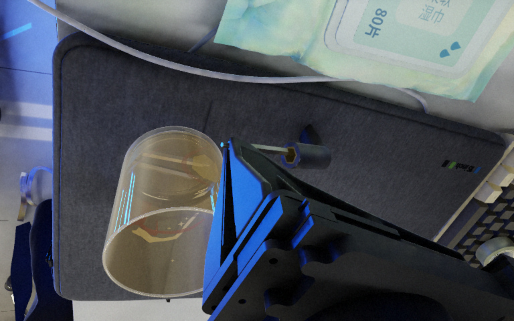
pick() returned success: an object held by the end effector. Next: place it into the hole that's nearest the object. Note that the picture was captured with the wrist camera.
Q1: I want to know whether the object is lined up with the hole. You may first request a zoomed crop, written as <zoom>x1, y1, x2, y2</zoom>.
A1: <zoom>240, 100, 340, 200</zoom>
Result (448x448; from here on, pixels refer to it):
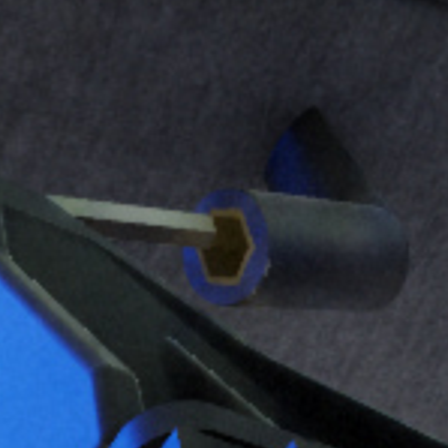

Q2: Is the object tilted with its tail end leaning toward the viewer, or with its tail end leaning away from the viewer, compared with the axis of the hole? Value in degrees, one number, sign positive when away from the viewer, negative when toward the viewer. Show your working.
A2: Leading end at (203, 232)
20 mm back along its center line: (99, 220)
If it were straight, that would be at (100, 221)
The difference has a component of 0.9 px away from the viewer
At about 4.97 px/mm, that's 0.9 / 4.97 = 0.2 mm
Its tail end leans asin(0.2 / 20) = 1° that way, so its leading end points toward the viewer
Final answer: 1

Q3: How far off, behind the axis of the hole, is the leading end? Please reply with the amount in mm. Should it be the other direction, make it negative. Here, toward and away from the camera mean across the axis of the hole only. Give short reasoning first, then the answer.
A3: Leading end at (203, 232), hole at (224, 246)
Gap along the axis ≈ 3.0 mm
Pushed straight in, it lands at (217, 233)
Its miss has a component of 7.7 px away from the viewer
Scale that way ≈ 5.07 px/mm
Offset = 7.7 / 5.07 = 1.5 mm
Final answer: 1.5
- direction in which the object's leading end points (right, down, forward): [0.76, 0.06, 0.65]
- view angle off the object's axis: 44 deg
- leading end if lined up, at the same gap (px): (209, 245)
